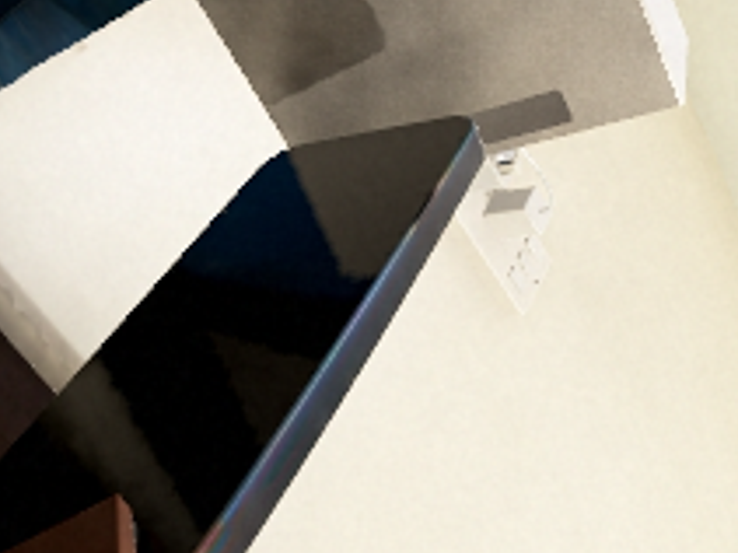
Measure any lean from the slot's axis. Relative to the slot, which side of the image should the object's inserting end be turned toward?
Left
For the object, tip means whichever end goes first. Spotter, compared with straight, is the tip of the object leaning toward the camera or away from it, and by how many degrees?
Toward the camera, 3°
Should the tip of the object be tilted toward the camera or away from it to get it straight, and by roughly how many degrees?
Away from the camera, 3°
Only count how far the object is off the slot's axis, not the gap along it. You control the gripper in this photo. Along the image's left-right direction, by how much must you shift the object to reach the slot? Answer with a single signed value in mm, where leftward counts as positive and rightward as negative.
-18.1 mm
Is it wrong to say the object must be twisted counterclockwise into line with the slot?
No
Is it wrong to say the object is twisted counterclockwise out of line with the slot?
Yes
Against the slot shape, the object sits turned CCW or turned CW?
CW
